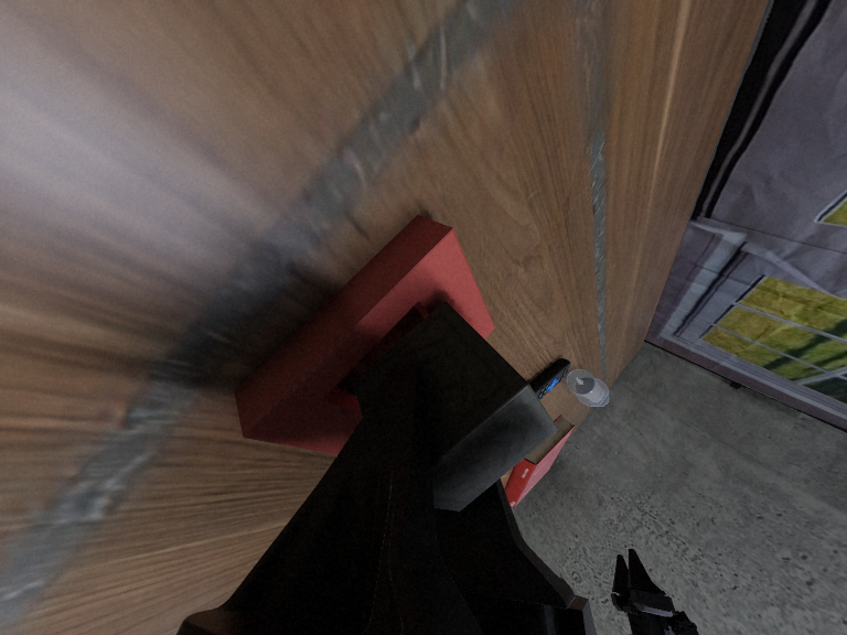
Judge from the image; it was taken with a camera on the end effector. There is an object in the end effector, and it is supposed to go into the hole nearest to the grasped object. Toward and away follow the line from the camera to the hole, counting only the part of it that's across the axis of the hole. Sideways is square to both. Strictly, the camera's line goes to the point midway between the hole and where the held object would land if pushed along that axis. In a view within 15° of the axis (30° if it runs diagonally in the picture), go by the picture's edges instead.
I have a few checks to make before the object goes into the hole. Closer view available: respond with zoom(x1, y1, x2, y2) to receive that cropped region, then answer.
zoom(240, 170, 620, 550)
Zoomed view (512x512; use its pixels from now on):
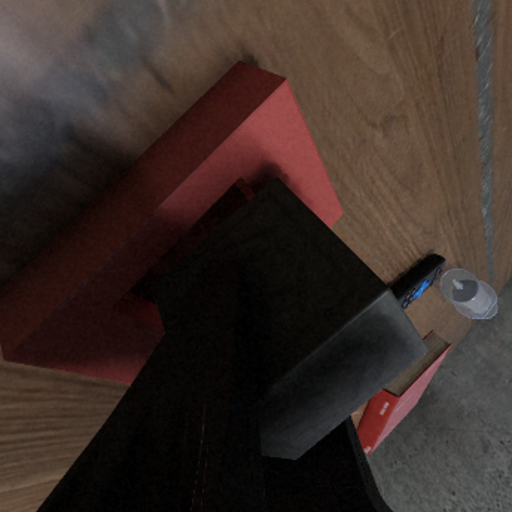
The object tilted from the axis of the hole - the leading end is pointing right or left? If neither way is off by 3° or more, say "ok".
Right
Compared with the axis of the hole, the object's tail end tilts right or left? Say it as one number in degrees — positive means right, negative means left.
-10
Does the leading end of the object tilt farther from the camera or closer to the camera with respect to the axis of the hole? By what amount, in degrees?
6° farther
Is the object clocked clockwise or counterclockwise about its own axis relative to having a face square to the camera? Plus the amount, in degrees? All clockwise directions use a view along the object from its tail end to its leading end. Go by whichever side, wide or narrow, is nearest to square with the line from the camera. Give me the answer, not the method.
11° counterclockwise
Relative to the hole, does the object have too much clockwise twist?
No.
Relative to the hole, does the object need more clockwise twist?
Yes.
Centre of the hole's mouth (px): (218, 271)
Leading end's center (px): (251, 263)
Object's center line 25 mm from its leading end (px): (284, 314)
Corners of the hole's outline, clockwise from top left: (241, 176), (293, 245), (200, 345), (110, 309)
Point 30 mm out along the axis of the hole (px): (266, 325)
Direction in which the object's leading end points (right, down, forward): [-0.42, -0.52, 0.74]
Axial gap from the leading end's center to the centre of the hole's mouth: 9 mm
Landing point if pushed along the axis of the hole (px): (237, 250)
